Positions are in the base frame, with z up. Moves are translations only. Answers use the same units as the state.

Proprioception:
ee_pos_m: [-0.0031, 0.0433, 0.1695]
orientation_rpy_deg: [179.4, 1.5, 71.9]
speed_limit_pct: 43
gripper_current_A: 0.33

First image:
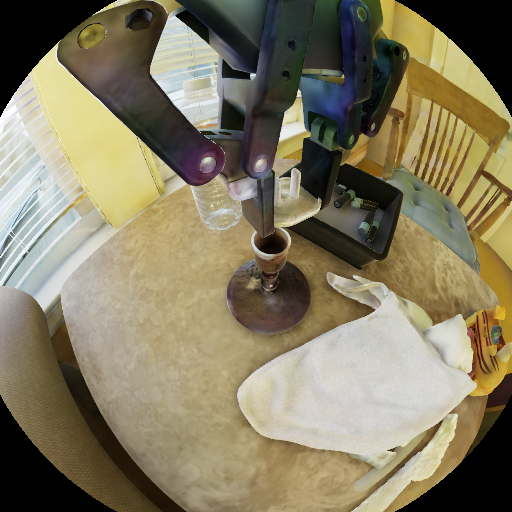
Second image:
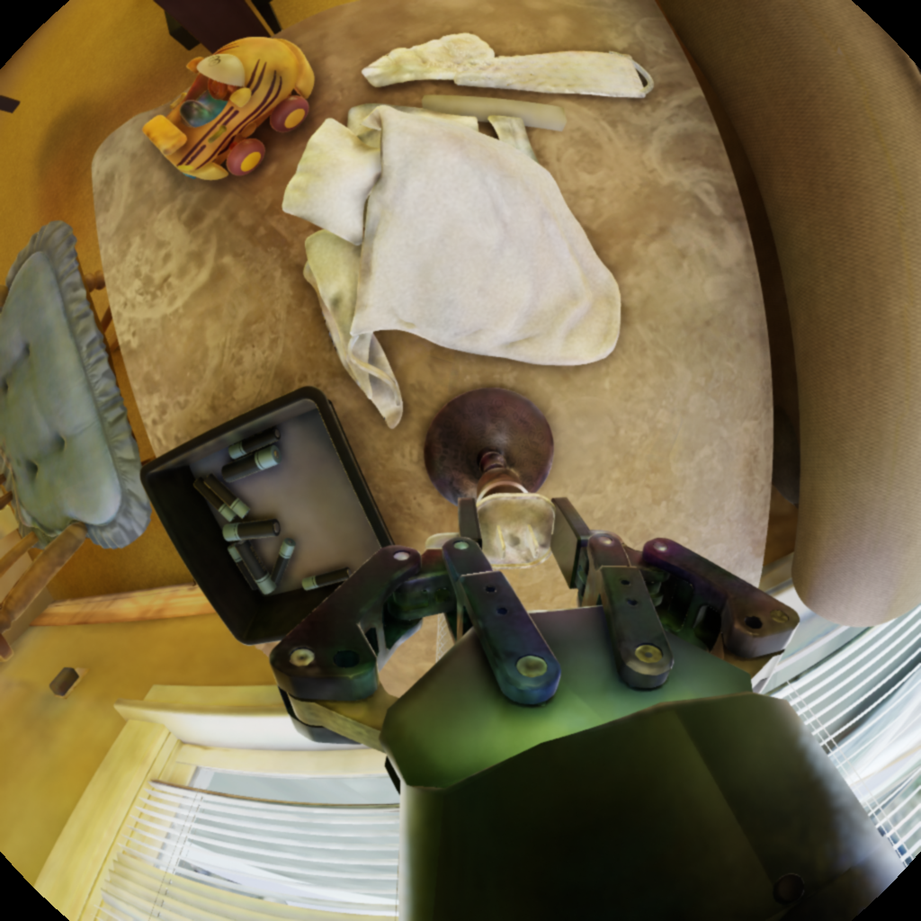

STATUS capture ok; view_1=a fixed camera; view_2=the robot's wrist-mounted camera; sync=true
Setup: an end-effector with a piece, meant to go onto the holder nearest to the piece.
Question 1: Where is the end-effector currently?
[-0.0031, 0.0433, 0.1695]

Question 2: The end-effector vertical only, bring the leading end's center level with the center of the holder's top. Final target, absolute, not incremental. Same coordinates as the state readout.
[-0.0031, 0.0433, 0.1273]

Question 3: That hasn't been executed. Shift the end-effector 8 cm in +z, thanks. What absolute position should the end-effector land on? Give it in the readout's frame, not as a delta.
[-0.0031, 0.0433, 0.2495]
